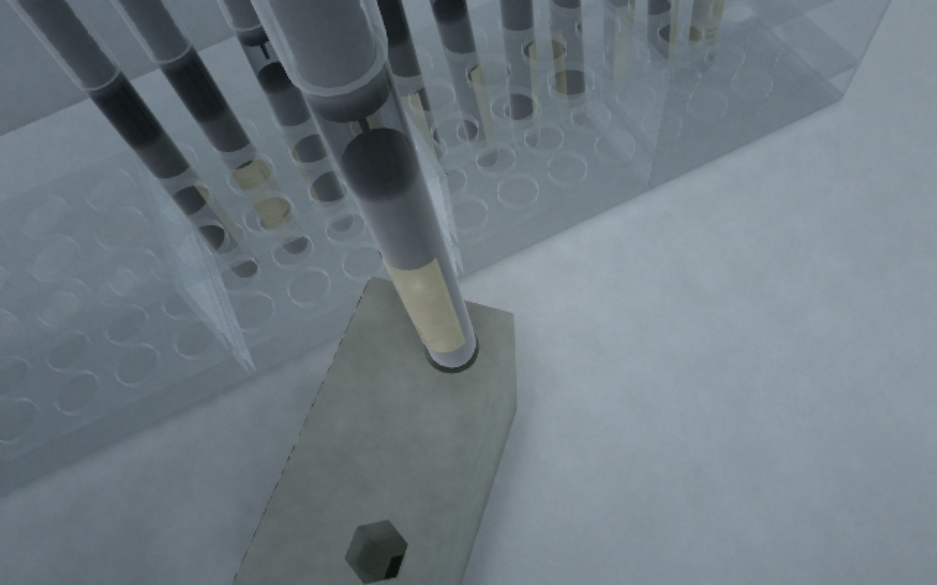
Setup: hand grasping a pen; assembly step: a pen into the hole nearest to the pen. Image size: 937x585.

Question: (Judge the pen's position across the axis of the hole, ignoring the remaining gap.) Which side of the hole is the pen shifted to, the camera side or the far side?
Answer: The camera side, 2 mm.
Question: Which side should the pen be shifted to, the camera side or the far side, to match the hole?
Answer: The far side, 2 mm.
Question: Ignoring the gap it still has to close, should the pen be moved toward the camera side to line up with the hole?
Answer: No
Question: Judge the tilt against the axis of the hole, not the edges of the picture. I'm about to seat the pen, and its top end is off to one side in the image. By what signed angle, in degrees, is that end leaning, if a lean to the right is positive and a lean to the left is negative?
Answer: -4°
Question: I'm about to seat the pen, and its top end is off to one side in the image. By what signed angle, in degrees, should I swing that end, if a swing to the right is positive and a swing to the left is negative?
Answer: 4°
